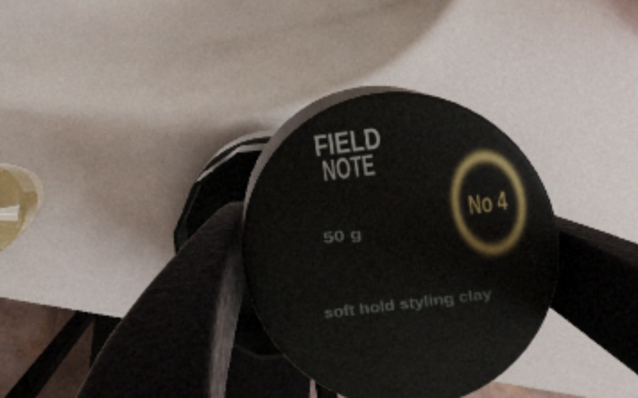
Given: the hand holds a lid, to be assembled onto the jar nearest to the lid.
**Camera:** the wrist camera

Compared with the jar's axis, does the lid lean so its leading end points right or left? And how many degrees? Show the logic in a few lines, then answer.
Leading end at (377, 219)
10 mm back along its center line: (388, 234)
If it were straight, that would be at (386, 231)
The difference has a component of 0.6 px right
At about 4.02 px/mm, that's 0.6 / 4.02 = 0.1 mm
Its rear end leans asin(0.1 / 10) = 1° that way, so its leading end points left
Answer: 1° left
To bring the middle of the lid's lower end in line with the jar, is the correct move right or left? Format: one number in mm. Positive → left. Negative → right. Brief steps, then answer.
Leading end at (377, 219), jar at (274, 252)
Gap along the axis ≈ 21.3 mm
Pushed straight on, it lands at (362, 199)
Its miss has a component of 100.1 px right
Scale that way ≈ 3.16 px/mm
Offset = 100.1 / 3.16 = 31.7 mm
Answer: 31.7
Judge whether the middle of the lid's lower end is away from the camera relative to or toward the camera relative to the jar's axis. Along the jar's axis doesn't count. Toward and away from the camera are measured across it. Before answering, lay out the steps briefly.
Leading end at (377, 219), jar at (274, 252)
Gap along the axis ≈ 21.3 mm
Pushed straight on, it lands at (362, 199)
Its miss has a component of 24.4 px toward the camera
Scale that way ≈ 3.27 px/mm
Offset = 24.4 / 3.27 = 7.5 mm
Answer: Toward
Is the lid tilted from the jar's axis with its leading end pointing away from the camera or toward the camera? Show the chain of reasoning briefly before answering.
If it were straight, the lid would be seen about 20° from end-on
It's seen about 24° from end-on
Its rear end leans 24 - 20 = 4° away from the camera, so its leading end points toward the camera
Answer: Toward
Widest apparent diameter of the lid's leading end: 273 px
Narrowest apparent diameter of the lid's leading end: 267 px
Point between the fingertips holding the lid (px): (366, 221)
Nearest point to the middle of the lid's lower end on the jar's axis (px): (274, 280)
